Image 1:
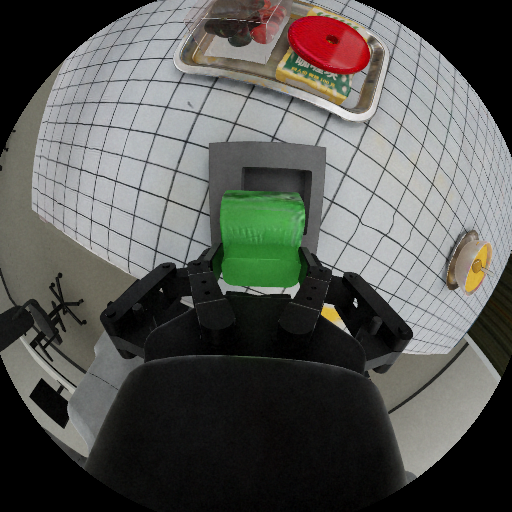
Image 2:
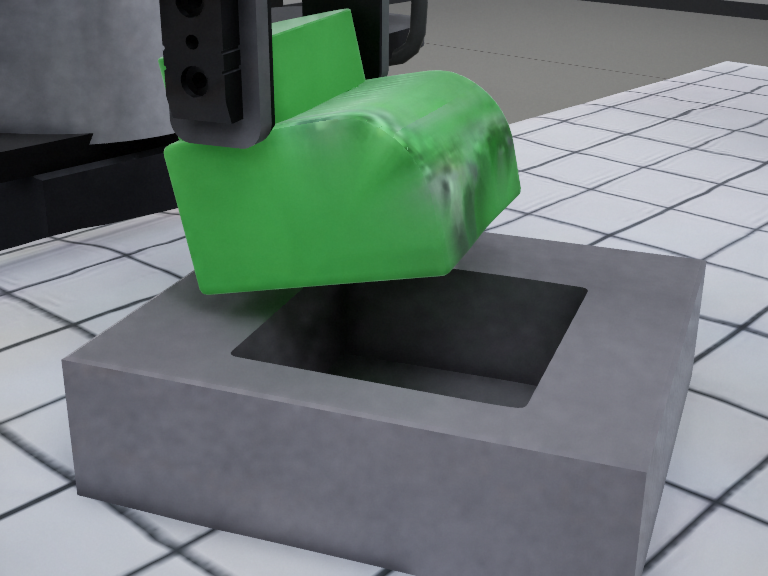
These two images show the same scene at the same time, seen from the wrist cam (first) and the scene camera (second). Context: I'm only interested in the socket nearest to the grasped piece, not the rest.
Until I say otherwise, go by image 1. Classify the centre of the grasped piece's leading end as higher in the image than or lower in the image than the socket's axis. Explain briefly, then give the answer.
Leading end at (260, 222), socket at (276, 202)
Gap along the axis ≈ 11.9 mm
Pushed straight in, it lands at (261, 219)
Its miss has a component of 17.8 px toward the bottom of the picture
Scale that way ≈ 0.99 px/mm
Offset = 17.8 / 0.99 = 18.0 mm
Final answer: Lower
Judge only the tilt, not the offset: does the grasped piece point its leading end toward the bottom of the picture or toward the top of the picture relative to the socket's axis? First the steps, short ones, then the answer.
Leading end at (260, 222)
50 mm back along its center line: (259, 253)
If it were straight, that would be at (260, 239)
The difference has a component of 15.1 px toward the bottom of the picture
At about 1.33 px/mm, that's 15.1 / 1.33 = 11.4 mm
Its tail end leans asin(11.4 / 50) = 13° that way, so its leading end points toward the top of the picture
Final answer: Up
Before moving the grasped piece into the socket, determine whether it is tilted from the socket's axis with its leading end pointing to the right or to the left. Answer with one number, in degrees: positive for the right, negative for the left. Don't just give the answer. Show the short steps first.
Leading end at (260, 222)
50 mm back along its center line: (259, 253)
If it were straight, that would be at (260, 239)
The difference has a component of 0.4 px to the left
At about 1.42 px/mm, that's 0.4 / 1.42 = 0.3 mm
Its tail end leans asin(0.3 / 50) = 0° that way
Final answer: 0
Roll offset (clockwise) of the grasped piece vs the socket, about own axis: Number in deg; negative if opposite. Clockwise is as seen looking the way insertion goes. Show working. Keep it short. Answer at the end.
Across its leading end, its midline runs from (227, 221) to (294, 224)
Matched to the socket, that would run from (227, 221) to (294, 223)
So it's rolled about 0°
Final answer: 0
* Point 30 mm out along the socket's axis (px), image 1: (278, 206)
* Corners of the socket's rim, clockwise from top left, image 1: (241, 166), (312, 170), (306, 236), (240, 233)
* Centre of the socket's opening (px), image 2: (419, 318)
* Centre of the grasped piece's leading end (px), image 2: (368, 242)
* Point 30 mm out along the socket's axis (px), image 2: (421, 197)
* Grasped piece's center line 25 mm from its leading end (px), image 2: (347, 145)
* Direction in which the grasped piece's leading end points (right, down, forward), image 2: [0.21, 0.93, 0.30]
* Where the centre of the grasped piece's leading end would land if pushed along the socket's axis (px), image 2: (368, 286)
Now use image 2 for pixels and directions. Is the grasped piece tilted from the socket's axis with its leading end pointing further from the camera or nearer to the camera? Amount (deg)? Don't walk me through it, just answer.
5 degrees nearer
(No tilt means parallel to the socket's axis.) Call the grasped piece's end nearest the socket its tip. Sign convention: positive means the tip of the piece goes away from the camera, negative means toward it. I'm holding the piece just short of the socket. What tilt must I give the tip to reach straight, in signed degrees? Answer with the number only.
5
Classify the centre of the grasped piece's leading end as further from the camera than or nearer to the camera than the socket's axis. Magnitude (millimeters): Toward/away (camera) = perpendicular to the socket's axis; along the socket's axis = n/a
19.5 mm further
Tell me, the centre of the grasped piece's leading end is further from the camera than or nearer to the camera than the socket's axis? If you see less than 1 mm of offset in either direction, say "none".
Further
